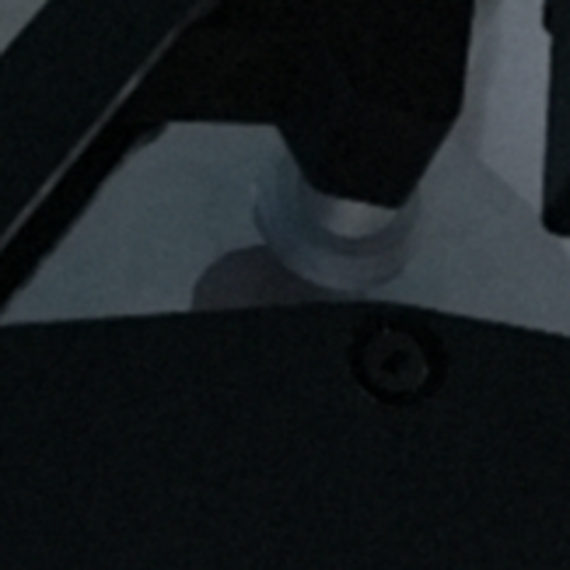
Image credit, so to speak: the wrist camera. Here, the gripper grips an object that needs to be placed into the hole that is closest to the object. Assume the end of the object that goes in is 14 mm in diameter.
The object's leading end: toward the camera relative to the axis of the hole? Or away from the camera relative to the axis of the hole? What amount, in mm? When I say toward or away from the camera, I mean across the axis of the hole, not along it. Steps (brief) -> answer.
Leading end at (335, 218), hole at (287, 322)
Gap along the axis ≈ 12.2 mm
Pushed straight in, it lands at (293, 316)
Its miss has a component of 7.5 px away from the camera
Scale that way ≈ 9.46 px/mm
Offset = 7.5 / 9.46 = 0.8 mm
=> Away, 0.8 mm
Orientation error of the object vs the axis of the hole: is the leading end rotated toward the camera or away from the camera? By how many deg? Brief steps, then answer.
If it were straight, the object would be seen about 44° from end-on
It's seen about 35° from end-on
Its rear end leans 44 - 35 = 9° toward the camera, so its leading end points away from the camera
=> Away, 9°
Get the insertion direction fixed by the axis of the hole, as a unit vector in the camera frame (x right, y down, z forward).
[-0.31, 0.75, 0.59]
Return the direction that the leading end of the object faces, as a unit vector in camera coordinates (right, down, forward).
[-0.28, 0.64, 0.71]
